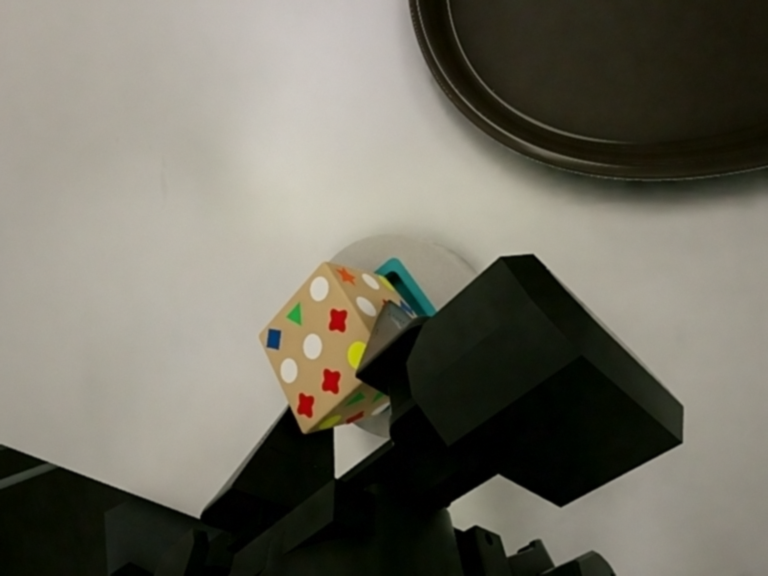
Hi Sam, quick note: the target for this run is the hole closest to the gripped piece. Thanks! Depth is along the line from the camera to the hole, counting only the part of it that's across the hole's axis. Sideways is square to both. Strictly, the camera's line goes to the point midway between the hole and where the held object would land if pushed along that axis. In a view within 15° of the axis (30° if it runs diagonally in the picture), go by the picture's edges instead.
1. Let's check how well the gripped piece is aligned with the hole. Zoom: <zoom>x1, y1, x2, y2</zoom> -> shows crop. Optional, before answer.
<zoom>290, 230, 540, 480</zoom>
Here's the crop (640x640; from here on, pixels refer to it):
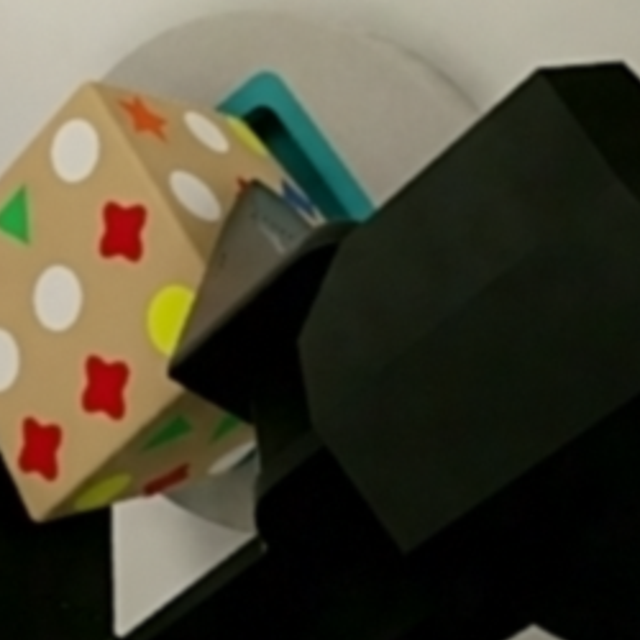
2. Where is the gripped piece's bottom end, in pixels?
[236, 293]
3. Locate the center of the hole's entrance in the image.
[244, 274]
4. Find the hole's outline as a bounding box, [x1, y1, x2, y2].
[96, 93, 420, 448]
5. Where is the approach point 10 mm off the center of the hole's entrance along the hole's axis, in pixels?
[224, 281]
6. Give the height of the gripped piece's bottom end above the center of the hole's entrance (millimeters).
6.8
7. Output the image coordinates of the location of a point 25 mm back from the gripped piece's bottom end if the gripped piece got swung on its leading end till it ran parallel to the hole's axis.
[179, 314]
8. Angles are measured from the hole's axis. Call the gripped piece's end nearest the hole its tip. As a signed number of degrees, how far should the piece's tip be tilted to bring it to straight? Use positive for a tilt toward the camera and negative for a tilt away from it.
-3°
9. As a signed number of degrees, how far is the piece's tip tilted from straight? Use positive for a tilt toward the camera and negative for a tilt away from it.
+3°
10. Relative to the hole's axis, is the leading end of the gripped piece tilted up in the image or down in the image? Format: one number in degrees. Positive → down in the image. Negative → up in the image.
10
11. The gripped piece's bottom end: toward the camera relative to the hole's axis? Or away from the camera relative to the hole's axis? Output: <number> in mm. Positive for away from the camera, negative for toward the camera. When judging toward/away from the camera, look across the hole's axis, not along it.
-0.1
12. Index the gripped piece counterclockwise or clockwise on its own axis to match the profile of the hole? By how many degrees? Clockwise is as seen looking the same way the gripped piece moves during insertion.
8° clockwise
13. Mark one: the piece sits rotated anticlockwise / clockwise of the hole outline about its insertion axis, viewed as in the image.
anticlockwise
